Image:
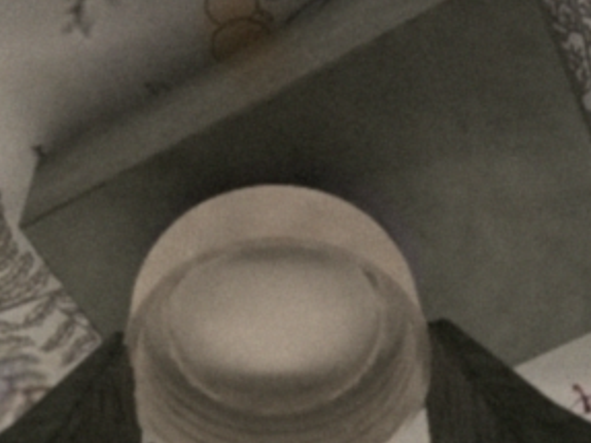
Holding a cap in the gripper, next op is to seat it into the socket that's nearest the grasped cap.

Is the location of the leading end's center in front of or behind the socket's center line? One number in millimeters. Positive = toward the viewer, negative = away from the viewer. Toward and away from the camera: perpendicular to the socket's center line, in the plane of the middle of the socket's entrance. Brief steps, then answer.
Leading end at (274, 306), socket at (281, 291)
Gap along the axis ≈ 21.0 mm
Pushed straight in, it lands at (264, 238)
Its miss has a component of 54.8 px toward the viewer
Scale that way ≈ 5.36 px/mm
Offset = 54.8 / 5.36 = 10.2 mm
Answer: +10.2
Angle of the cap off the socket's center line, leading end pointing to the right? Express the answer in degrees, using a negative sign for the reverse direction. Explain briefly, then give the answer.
Leading end at (274, 306)
10 mm back along its center line: (275, 345)
If it were straight, that would be at (279, 344)
The difference has a component of 4.1 px to the left
At about 7.4 px/mm, that's 4.1 / 7.4 = 0.6 mm
Its tail end leans asin(0.6 / 10) = 3° that way, so its leading end points to the right
Answer: +3
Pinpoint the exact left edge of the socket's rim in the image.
(158, 310)
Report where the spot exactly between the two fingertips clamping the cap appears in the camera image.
(274, 311)
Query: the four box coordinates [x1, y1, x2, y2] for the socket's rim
[156, 177, 403, 392]
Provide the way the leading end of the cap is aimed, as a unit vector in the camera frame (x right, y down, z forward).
[-0.02, -0.52, 0.86]
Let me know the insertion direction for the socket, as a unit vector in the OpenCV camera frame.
[-0.08, -0.50, 0.86]
